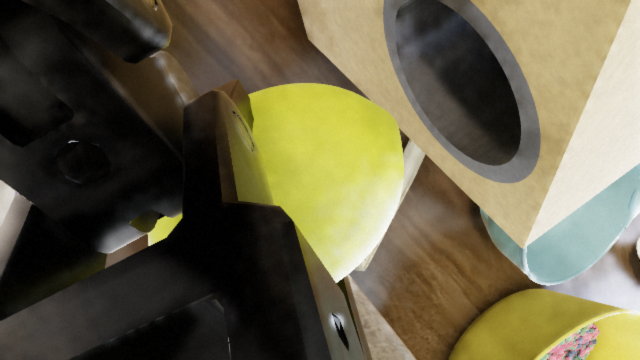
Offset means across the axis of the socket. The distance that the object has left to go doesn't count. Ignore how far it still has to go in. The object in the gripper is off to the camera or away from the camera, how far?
To the camera, 8.3 mm.
